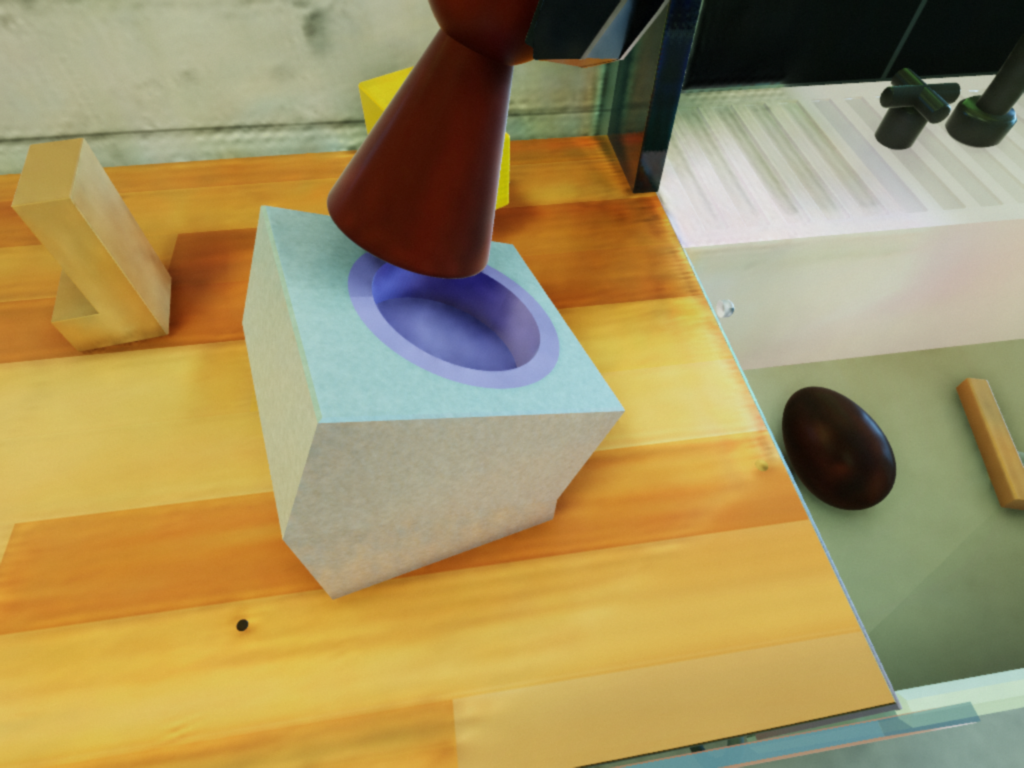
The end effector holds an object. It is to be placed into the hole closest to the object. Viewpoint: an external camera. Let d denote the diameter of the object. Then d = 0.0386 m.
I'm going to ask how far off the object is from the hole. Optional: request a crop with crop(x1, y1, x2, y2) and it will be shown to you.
crop(160, 0, 710, 550)
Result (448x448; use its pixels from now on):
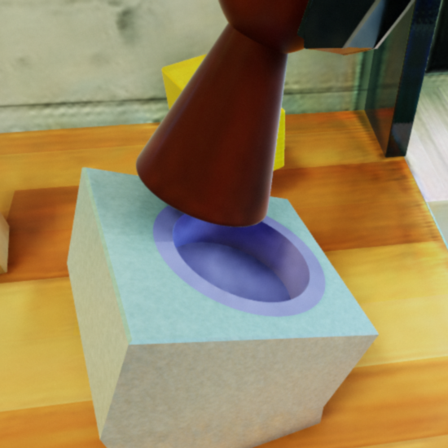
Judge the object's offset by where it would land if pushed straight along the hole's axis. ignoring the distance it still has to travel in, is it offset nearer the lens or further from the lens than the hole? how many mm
further from the lens, 10.4 mm
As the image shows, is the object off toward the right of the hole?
No
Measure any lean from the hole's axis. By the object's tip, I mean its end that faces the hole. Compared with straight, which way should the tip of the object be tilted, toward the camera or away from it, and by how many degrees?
Away from the camera, 2°
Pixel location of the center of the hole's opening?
x=244, y=251
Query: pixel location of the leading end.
x=203, y=188
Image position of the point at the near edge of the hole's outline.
x=232, y=294
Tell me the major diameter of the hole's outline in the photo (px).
147 px
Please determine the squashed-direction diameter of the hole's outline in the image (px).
78 px
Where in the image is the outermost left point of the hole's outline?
x=175, y=223
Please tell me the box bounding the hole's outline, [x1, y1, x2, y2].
[172, 208, 309, 302]
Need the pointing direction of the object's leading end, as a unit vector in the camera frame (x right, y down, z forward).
[-0.41, 0.72, 0.56]
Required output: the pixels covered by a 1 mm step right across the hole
3.5
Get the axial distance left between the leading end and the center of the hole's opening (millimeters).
7.9 mm
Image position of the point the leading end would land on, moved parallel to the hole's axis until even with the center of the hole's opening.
x=196, y=211
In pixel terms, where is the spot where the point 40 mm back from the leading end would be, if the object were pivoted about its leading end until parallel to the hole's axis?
x=253, y=43
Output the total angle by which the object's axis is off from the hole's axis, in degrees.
3°
